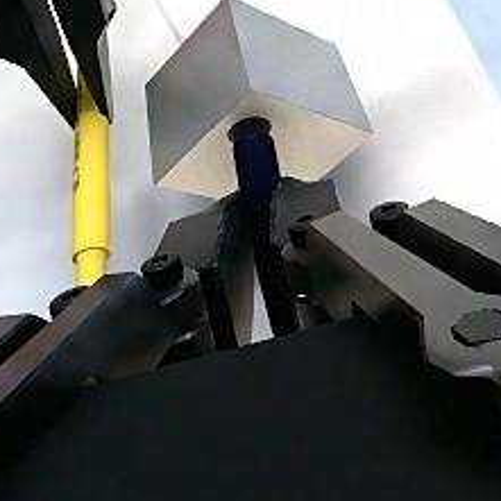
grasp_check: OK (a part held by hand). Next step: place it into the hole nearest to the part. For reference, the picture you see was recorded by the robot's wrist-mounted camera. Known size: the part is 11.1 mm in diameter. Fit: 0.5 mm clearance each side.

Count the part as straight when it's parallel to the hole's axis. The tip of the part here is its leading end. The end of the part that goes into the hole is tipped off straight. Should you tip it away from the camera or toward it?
away
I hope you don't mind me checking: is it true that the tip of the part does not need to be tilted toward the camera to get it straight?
Yes
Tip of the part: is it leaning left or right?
Right.
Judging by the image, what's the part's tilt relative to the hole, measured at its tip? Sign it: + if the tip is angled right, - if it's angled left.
3°
